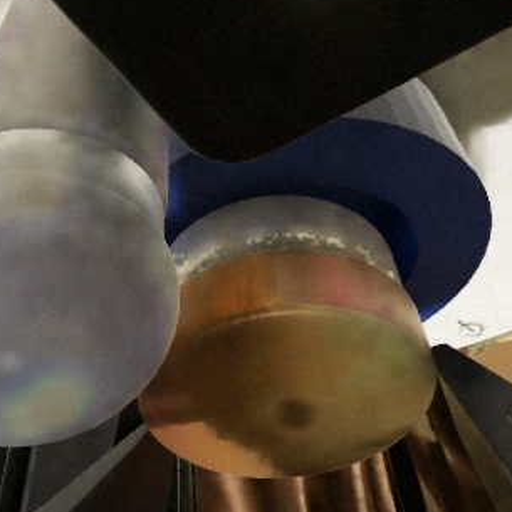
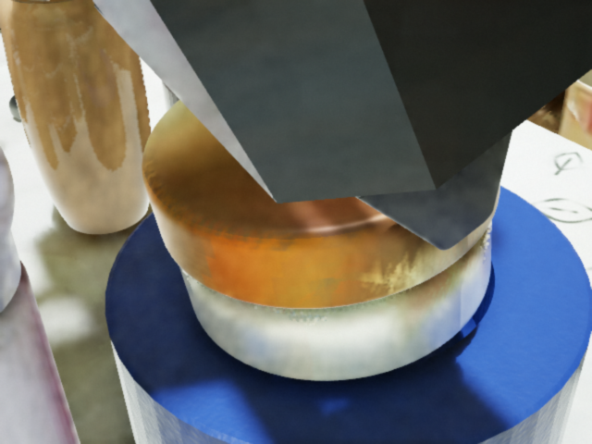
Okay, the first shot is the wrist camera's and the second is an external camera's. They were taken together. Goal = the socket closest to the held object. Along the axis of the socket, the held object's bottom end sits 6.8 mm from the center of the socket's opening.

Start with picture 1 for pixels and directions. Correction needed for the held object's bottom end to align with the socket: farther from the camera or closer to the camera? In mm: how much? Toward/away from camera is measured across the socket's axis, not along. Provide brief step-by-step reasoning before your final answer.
Picture 1: leading end at (276, 285), socket at (301, 271)
Picture 2: leading end at (337, 265), socket at (344, 264)
Let g be the gap along the axis, d the offset away from picture 1's camera, and s the offset to the right in picture 1
s ≈ -8.0 mm
In picture 1 it looks 2.7 mm out along the axis: 0.8 g + 0.6 d + 0.02 s = 2.7
In picture 2 it looks -1.6 mm across the axis (right is positive): 0.95 d - 0.32 s = -1.6
Solving: g = 6.9 mm, d = -4.4 mm
=> farther, 4.4 mm
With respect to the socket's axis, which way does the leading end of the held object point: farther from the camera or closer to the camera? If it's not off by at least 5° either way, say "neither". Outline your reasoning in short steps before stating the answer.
If it were straight, the held object would be seen about 54° from end-on
It's seen about 47° from end-on
Its back end leans 54 - 47 = 7° closer to the camera, so its leading end points farther from the camera
=> farther
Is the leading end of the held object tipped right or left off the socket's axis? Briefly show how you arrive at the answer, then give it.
Leading end at (276, 285)
30 mm back along its center line: (285, 374)
If it were straight, that would be at (290, 382)
The difference has a component of 3.3 px left
At about 3.99 px/mm, that's 3.3 / 3.99 = 0.8 mm
Its back end leans asin(0.8 / 30) = 2° that way, so its leading end points right
=> right
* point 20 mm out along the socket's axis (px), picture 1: (312, 328)
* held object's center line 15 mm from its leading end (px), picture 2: (330, 214)
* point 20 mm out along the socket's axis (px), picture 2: (345, 196)
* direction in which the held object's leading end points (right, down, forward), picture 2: [0.14, 0.77, 0.62]
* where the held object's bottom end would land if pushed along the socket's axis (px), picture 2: (337, 288)
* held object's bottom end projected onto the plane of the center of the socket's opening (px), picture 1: (273, 266)
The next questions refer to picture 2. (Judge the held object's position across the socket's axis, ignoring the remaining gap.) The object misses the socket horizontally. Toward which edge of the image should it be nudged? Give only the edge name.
right
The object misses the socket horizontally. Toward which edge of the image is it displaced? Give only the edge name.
left
